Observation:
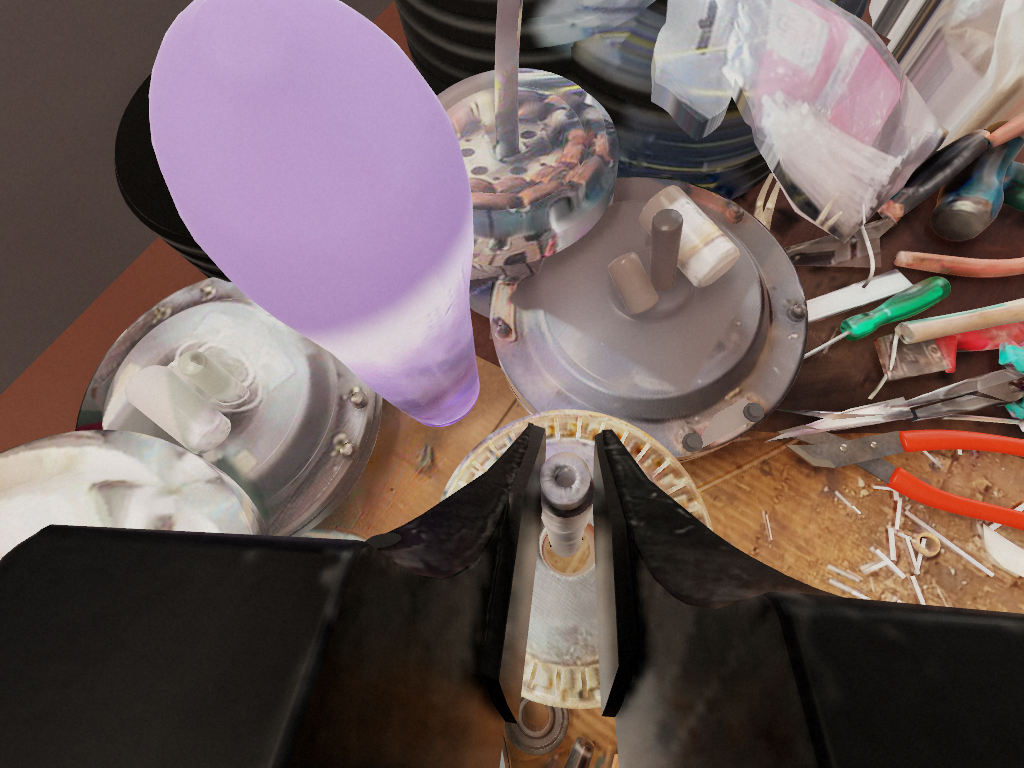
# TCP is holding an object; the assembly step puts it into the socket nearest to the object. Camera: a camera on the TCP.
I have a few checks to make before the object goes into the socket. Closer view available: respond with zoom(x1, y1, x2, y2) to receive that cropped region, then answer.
zoom(480, 470, 600, 590)
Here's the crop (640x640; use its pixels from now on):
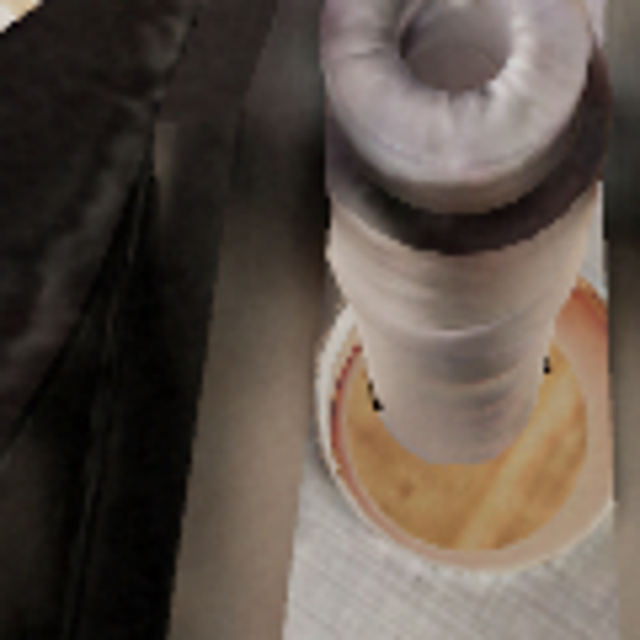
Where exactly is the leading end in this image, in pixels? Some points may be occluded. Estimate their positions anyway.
(454, 379)
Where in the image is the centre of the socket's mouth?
(477, 401)
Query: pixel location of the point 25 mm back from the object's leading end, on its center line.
(454, 335)
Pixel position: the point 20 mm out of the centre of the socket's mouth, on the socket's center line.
(481, 393)
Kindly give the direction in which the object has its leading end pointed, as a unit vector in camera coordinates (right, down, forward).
[0.10, 0.41, 0.91]
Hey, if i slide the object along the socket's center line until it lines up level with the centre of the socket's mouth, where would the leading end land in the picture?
(454, 379)
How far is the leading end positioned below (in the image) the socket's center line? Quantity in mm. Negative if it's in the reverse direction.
-1.7
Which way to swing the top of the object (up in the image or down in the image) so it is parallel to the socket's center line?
down
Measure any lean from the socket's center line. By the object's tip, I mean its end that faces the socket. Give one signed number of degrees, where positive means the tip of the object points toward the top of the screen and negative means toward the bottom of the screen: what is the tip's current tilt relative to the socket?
-5
